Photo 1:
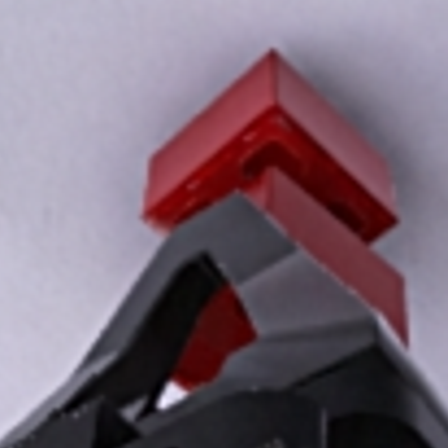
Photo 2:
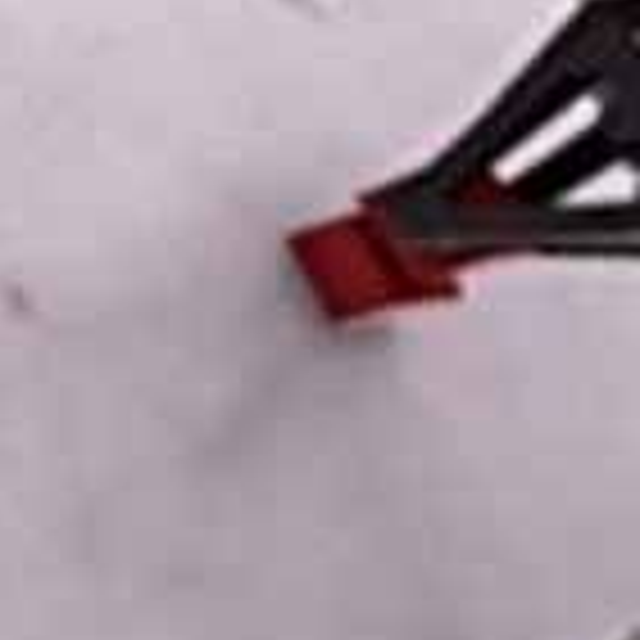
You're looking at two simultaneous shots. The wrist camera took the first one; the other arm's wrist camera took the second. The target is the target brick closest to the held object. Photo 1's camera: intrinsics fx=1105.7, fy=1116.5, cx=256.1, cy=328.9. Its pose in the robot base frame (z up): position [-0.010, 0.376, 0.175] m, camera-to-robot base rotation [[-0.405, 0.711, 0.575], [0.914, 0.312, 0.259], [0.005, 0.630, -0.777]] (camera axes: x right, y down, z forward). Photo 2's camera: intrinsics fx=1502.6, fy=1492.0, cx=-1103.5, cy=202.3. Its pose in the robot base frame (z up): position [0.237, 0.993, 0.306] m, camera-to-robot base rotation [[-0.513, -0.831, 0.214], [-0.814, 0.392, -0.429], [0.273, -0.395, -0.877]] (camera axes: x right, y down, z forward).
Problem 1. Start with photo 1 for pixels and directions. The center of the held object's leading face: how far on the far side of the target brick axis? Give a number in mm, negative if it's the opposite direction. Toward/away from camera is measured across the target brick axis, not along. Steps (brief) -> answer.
Photo 1: leading end at [274, 276], target brick at [270, 226]
Photo 2: leading end at [413, 236], target brick at [414, 253]
Let g be the gap along the axis, d the offset away from photo 1's camera, and s the offset to the right in photo 1
s ≈ 0.4 mm
In photo 1 it looks 8.2 mm out along the axis: 0.56 g + 0.83 d = 8.2
In photo 2 it looks 2.1 mm out along the axis: 0.9 g - 0.28 d - 0.33 s = 2.1
Solving: g = 4.6 mm, d = 6.8 mm
=> 6.8
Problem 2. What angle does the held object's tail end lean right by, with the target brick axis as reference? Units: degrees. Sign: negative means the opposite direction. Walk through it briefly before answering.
Leading end at [274, 276]
10 mm back along its center line: [271, 316]
If it were straight, that would be at [275, 313]
The difference has a component of 4.2 px left
At about 6.27 px/mm, that's 4.2 / 6.27 = 0.7 mm
Its tail end leans asin(0.7 / 10) = 4° that way, so its leading end points right
=> -4
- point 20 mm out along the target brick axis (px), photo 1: [272, 301]
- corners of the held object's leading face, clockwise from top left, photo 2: [350, 196], [410, 188], [476, 276], [416, 287]
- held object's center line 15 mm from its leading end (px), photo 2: [470, 214]
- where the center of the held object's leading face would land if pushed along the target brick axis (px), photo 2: [396, 242]
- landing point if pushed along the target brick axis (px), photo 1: [274, 260]
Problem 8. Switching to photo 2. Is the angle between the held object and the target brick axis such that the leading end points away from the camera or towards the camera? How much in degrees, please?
1° towards
